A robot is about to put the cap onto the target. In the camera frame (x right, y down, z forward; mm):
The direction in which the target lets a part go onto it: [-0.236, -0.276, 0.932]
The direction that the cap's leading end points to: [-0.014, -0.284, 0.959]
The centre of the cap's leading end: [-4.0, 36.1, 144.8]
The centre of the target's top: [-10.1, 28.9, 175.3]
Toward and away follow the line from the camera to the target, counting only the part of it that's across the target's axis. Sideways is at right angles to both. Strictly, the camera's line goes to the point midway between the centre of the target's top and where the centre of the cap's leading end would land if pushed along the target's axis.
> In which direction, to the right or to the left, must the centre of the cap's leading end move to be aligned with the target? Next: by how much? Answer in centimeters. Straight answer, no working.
right, 0.1 cm

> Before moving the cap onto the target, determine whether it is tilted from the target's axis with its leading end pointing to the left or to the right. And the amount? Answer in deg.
right, 12 deg

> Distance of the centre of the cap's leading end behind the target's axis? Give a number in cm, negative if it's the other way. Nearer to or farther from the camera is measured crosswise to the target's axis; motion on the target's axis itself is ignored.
-0.2
